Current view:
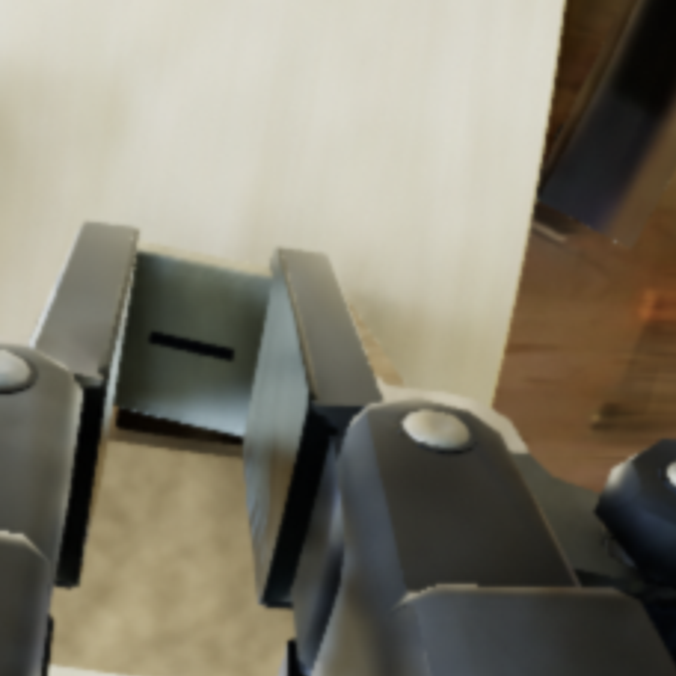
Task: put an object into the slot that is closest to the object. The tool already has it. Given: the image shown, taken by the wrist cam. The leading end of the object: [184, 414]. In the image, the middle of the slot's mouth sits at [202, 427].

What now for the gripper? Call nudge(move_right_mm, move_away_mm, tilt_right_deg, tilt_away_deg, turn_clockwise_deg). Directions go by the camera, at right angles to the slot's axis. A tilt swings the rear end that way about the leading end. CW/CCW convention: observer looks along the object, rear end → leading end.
nudge(2.4, 2.9, 0, -1, -15)

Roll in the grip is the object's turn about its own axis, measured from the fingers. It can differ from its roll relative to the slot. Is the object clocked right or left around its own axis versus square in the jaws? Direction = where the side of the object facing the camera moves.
left
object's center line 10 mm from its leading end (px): [198, 335]
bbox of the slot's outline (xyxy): [114, 403, 291, 451]
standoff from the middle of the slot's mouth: 2.5 mm
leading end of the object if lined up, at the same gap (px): [206, 409]
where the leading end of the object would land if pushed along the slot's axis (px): [180, 433]
